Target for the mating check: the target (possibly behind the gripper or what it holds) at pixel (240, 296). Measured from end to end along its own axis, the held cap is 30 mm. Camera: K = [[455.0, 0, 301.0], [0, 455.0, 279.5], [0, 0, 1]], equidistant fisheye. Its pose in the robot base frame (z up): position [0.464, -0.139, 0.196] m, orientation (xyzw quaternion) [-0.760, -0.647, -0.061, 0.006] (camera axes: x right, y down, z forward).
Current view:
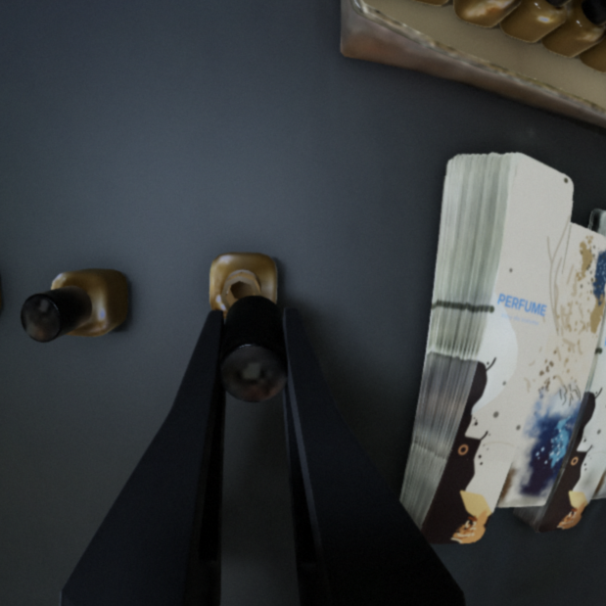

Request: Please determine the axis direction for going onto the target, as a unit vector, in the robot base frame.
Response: [0.00, 0.00, -1.00]
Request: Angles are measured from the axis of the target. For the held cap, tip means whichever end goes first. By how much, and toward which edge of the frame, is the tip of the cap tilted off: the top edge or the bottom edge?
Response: 14° toward the top edge
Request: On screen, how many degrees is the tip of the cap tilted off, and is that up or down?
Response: 14°, up
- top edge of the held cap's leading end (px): (253, 293)
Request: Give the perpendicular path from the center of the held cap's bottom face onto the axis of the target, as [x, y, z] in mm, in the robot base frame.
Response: [-6.4, -3.2, 0.0]
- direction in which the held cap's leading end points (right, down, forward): [-0.09, -0.31, 0.95]
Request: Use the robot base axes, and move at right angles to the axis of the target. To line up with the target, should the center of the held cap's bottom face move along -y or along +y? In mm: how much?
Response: -y, 3.2 mm
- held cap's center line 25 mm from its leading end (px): (253, 364)
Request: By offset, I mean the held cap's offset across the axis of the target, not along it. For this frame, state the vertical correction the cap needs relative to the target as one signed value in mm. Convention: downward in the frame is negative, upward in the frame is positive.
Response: +5.8 mm
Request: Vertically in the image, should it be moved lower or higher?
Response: Higher
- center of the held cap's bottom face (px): (254, 320)
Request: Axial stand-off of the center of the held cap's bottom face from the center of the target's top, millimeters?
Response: Can't tell exactly when looking along the axis: roughly 5 to 20 mm. A side view would settle it.
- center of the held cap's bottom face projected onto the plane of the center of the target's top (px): (254, 315)
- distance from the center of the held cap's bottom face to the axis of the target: 7.2 mm
